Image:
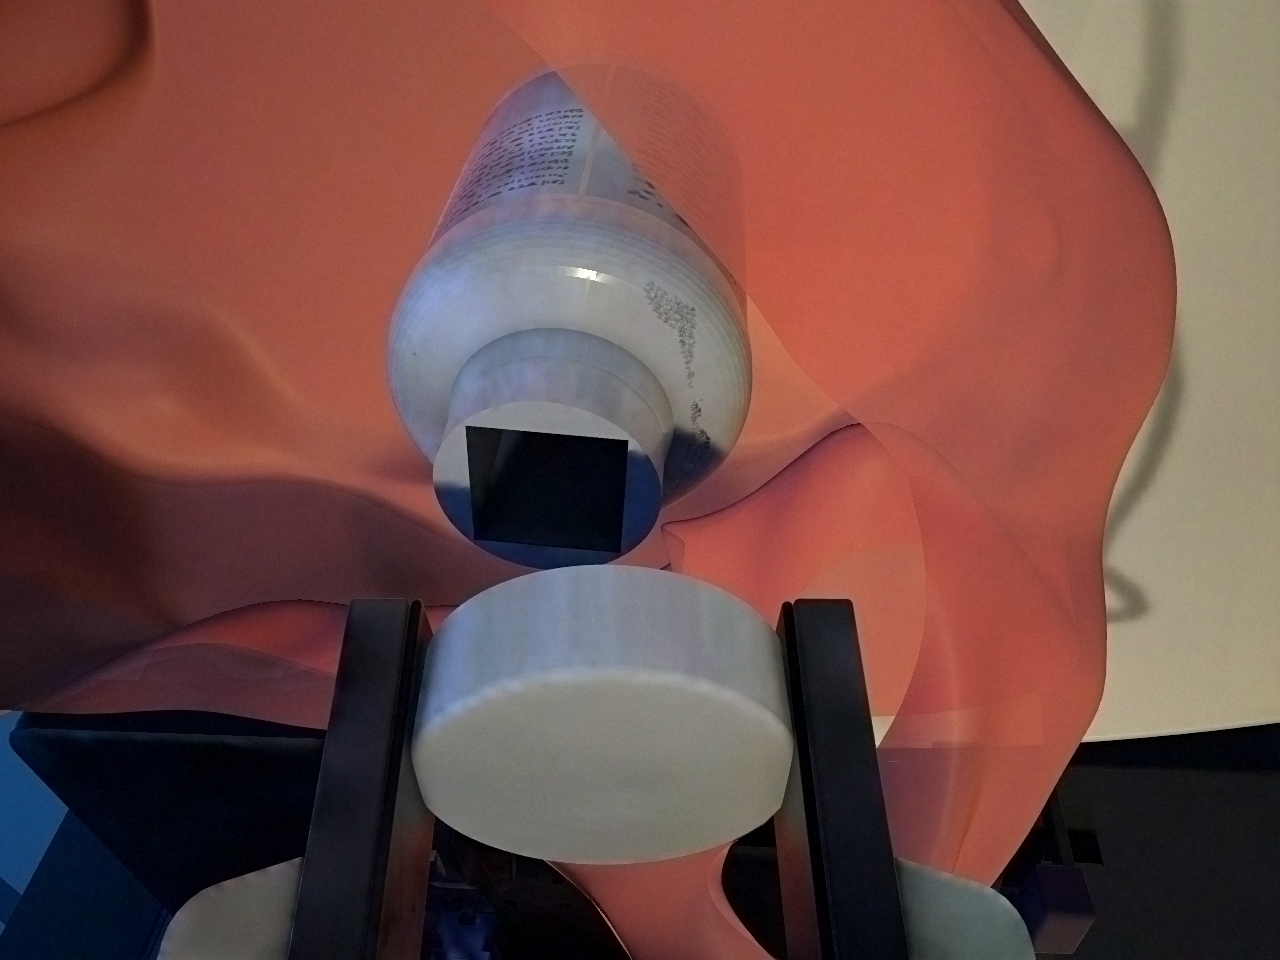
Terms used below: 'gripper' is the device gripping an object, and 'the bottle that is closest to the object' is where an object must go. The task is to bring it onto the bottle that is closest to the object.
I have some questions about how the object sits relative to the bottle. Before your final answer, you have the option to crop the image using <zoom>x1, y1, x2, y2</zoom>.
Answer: <zoom>330, 230, 950, 850</zoom>
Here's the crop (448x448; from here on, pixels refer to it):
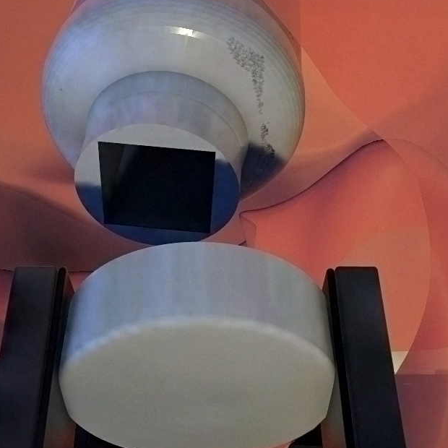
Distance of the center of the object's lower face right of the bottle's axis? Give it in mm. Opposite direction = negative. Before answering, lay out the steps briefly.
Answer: Leading end at (199, 325), bottle at (156, 190)
Gap along the axis ≈ 31.3 mm
Pushed straight on, it lands at (216, 186)
Its miss has a component of 58.2 px right
Scale that way ≈ 5.39 px/mm
Offset = 58.2 / 5.39 = 10.8 mm
So: +10.8
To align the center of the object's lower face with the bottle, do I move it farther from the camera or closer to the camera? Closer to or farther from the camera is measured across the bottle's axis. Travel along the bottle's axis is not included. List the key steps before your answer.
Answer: Leading end at (199, 325), bottle at (156, 190)
Gap along the axis ≈ 31.3 mm
Pushed straight on, it lands at (216, 186)
Its miss has a component of 13.5 px closer to the camera
Scale that way ≈ 3.91 px/mm
Offset = 13.5 / 3.91 = 3.5 mm
So: farther
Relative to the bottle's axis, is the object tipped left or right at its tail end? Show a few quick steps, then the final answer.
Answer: Leading end at (199, 325)
10 mm back along its center line: (198, 385)
If it were straight, that would be at (192, 383)
The difference has a component of 6.4 px right
At about 7.05 px/mm, that's 6.4 / 7.05 = 0.9 mm
Its tail end leans asin(0.9 / 10) = 5° that way, so its leading end points left
So: right
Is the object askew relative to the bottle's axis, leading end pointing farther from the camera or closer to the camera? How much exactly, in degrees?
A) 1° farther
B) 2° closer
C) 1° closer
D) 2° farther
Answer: B
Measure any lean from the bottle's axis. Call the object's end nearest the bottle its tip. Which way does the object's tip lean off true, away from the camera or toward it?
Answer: Toward
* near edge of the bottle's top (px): (164, 125)
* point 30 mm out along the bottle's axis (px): (129, 321)
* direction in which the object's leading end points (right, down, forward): [-0.01, -0.71, 0.71]
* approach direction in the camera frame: [0.07, -0.67, 0.74]
